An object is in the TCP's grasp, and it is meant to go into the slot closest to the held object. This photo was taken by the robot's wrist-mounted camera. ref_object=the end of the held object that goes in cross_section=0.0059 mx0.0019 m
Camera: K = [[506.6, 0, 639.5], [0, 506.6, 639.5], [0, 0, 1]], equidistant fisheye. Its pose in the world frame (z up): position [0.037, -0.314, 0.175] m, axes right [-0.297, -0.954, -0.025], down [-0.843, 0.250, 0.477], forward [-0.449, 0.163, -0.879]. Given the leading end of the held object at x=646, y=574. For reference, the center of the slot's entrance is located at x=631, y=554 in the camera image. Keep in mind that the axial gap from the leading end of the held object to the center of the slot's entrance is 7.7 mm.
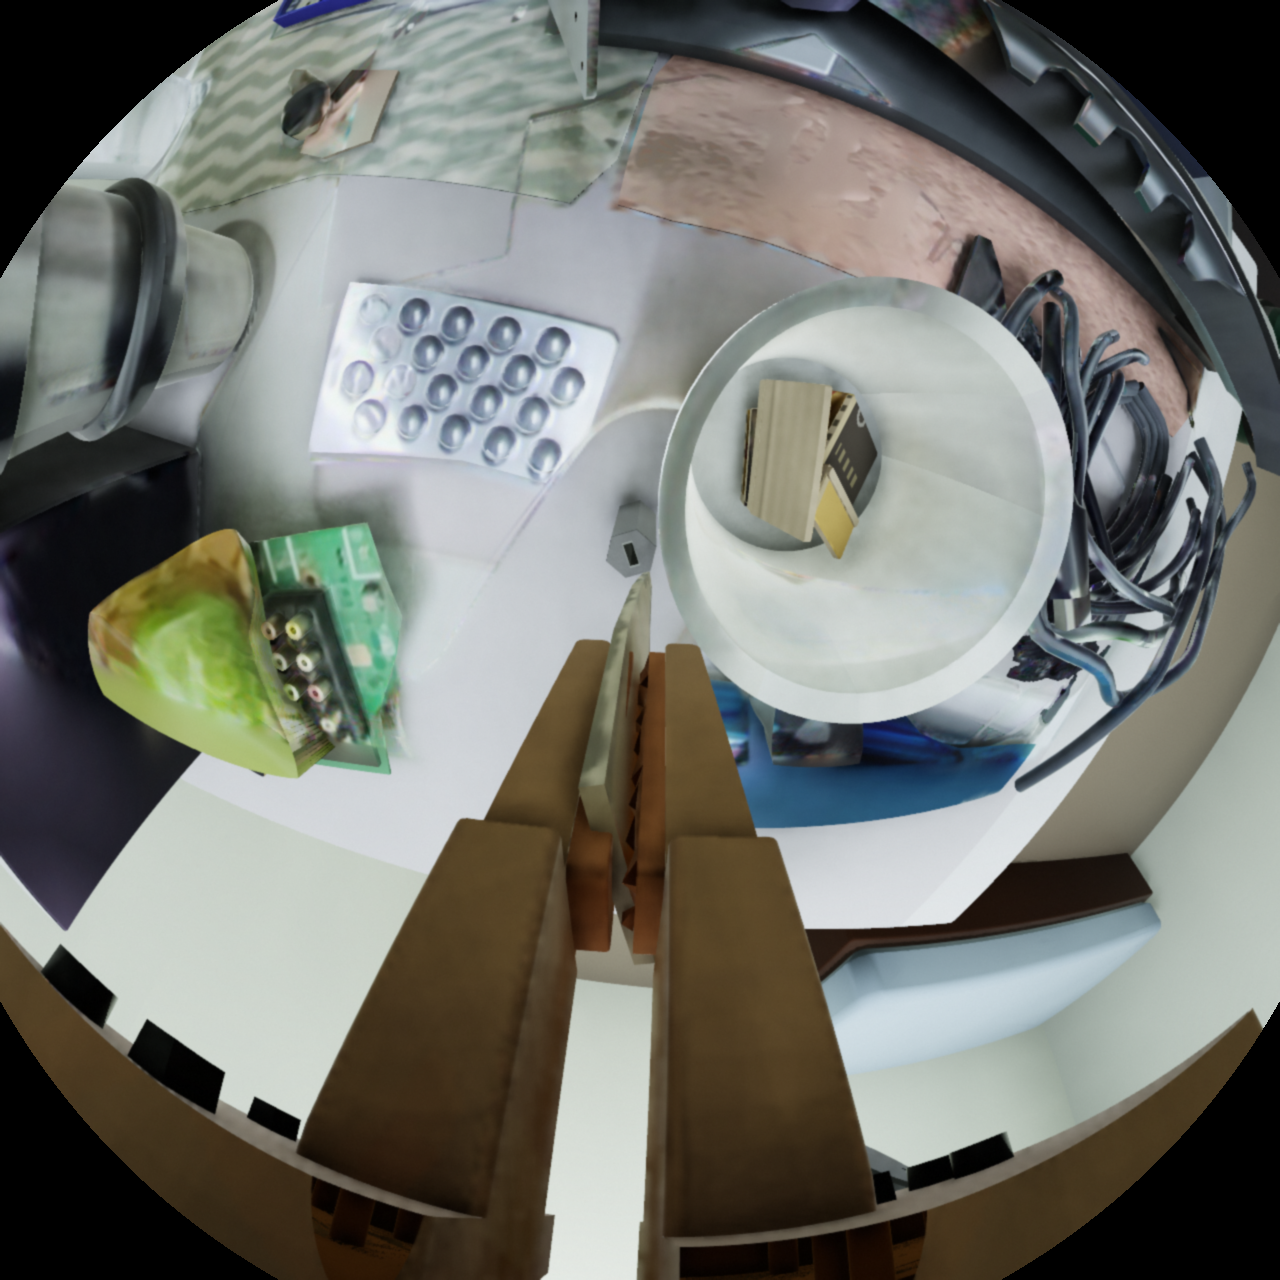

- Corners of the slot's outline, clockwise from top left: x=623, y=545, x=631, y=542, x=638, y=563, x=630, y=566
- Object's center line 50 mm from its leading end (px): x=639, y=631
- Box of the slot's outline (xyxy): [623, 542, 638, 566]
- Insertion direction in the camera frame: [0.03, -0.48, 0.88]
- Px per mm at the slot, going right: 3.5
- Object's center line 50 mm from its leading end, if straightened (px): x=642, y=671
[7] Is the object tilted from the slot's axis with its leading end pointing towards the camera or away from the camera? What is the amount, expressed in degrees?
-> Away, 9°
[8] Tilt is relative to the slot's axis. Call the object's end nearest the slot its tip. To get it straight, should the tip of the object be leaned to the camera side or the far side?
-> Lean it 9° to the camera side.
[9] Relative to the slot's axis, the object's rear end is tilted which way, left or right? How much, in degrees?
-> Left, 1°
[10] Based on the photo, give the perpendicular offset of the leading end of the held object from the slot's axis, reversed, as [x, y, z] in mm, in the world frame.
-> [4.2, 3.4, 0.0]
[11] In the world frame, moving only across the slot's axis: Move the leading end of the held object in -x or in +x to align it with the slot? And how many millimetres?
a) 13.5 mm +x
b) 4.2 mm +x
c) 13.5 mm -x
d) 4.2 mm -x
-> b
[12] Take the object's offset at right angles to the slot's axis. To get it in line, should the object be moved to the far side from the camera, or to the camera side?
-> To the camera side, 2.7 mm.
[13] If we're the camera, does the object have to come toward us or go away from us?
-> toward us
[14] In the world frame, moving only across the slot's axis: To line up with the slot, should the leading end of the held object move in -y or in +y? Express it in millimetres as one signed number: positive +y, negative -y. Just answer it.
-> 3.4
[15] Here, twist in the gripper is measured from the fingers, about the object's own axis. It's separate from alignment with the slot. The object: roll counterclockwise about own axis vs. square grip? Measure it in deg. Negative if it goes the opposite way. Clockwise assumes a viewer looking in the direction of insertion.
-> 14
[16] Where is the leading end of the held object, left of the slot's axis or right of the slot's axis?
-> Right
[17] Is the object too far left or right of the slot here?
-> right
